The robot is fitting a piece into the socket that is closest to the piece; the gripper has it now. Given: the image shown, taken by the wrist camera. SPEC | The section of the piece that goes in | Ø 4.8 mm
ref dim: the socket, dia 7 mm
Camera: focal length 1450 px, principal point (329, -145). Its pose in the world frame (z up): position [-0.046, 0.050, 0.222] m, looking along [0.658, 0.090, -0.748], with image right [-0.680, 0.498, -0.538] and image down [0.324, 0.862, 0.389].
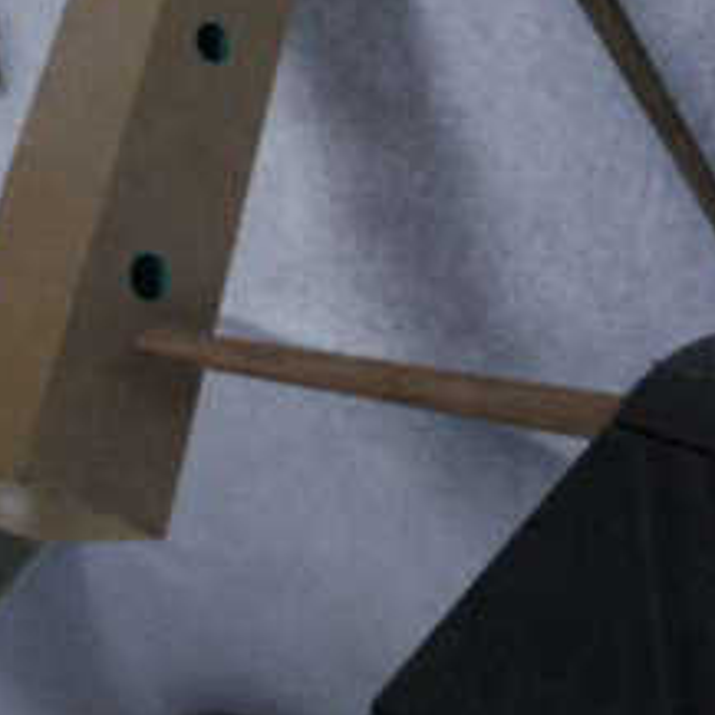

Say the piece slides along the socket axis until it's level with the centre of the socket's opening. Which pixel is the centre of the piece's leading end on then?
(129, 344)
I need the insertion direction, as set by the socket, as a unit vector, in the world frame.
[1.00, 0.00, 0.00]
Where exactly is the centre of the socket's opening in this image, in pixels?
(149, 276)
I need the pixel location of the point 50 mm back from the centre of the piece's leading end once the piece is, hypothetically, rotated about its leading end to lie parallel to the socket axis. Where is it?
(391, 298)
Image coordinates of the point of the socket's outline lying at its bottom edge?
(152, 301)
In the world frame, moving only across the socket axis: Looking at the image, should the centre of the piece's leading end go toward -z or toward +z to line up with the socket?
-z
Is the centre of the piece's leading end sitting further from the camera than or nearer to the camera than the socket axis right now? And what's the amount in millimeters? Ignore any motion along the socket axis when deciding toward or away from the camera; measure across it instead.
nearer, 5 mm
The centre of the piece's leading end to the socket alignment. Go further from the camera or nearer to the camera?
further
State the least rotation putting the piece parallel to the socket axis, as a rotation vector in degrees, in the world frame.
[0, -1, 14]
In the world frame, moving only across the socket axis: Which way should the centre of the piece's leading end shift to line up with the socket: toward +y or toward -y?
-y
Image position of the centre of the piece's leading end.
(145, 341)
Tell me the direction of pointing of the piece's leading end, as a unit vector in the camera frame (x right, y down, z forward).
[-0.77, 0.10, 0.63]
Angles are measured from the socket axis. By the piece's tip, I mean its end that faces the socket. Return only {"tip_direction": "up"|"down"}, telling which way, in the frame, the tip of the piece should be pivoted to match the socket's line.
{"tip_direction": "down"}
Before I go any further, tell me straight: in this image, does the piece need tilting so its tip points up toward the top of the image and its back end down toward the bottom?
No
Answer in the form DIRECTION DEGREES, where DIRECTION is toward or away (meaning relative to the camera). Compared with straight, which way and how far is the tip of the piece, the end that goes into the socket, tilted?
toward 5
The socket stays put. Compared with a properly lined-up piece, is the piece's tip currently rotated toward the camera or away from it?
The tip is rotated 5° toward the camera.
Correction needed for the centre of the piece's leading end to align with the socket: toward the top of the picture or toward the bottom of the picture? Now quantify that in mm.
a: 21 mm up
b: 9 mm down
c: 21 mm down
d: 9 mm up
d
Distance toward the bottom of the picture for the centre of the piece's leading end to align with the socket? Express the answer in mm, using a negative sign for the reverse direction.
-9
